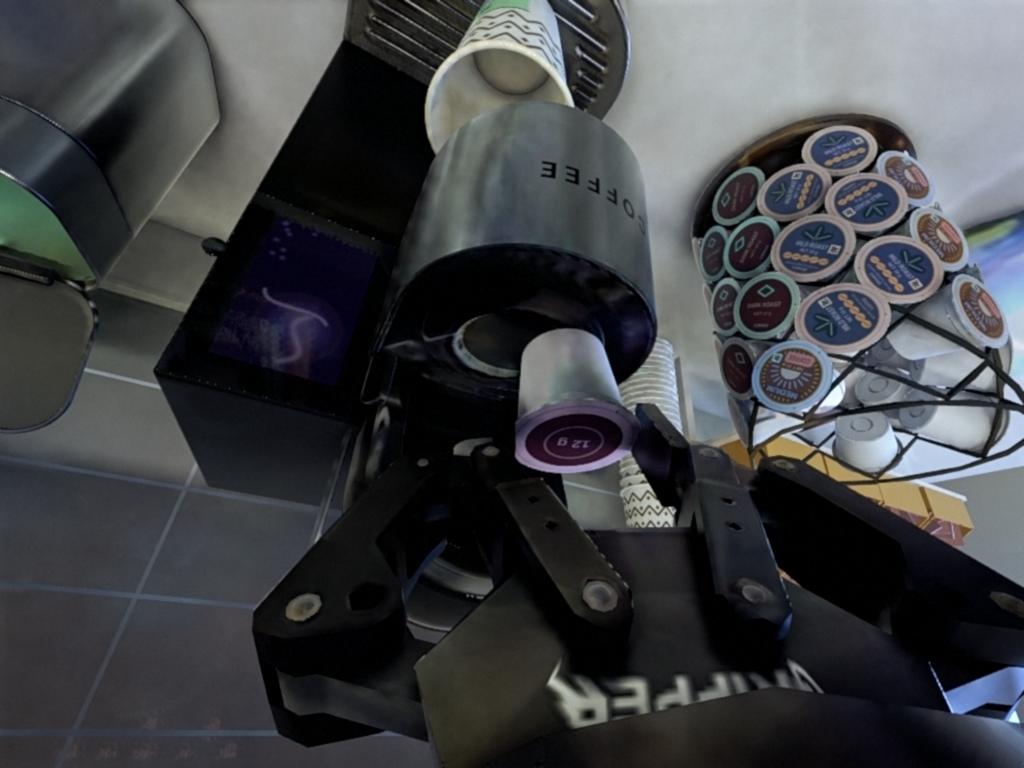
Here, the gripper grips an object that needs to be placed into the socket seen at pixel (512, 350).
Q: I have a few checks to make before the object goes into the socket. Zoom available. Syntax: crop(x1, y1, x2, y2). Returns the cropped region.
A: crop(430, 180, 820, 570)
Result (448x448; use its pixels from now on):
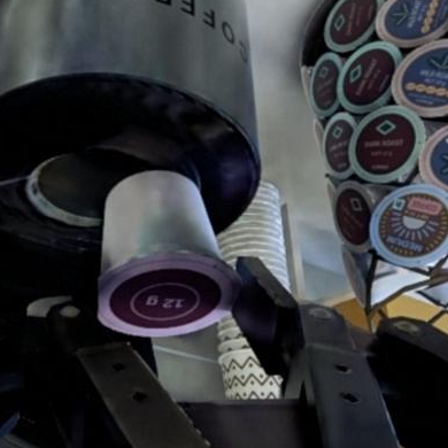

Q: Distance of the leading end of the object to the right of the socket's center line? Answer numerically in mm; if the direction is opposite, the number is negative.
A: 23.5

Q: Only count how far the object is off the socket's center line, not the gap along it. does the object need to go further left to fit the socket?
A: yes

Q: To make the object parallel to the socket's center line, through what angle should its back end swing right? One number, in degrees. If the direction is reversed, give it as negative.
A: -6

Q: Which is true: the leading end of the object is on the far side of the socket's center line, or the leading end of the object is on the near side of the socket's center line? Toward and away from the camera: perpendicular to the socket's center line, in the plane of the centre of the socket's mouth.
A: Near side

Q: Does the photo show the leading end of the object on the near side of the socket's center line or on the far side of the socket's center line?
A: Near side

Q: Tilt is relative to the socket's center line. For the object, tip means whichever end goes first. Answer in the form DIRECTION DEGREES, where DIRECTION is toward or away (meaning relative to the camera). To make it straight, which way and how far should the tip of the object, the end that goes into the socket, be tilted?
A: toward 11

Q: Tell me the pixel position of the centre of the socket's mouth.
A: [94, 195]

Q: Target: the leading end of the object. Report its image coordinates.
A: [152, 204]

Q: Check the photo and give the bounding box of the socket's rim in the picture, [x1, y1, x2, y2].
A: [28, 153, 160, 228]

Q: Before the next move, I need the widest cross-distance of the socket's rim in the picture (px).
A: 133

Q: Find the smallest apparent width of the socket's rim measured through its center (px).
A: 74

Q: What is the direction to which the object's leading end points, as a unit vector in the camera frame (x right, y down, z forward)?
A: [-0.02, -0.77, 0.64]

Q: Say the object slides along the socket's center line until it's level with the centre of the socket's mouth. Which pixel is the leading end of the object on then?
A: [152, 188]

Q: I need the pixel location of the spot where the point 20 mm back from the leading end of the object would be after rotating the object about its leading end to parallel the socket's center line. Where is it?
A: [150, 249]
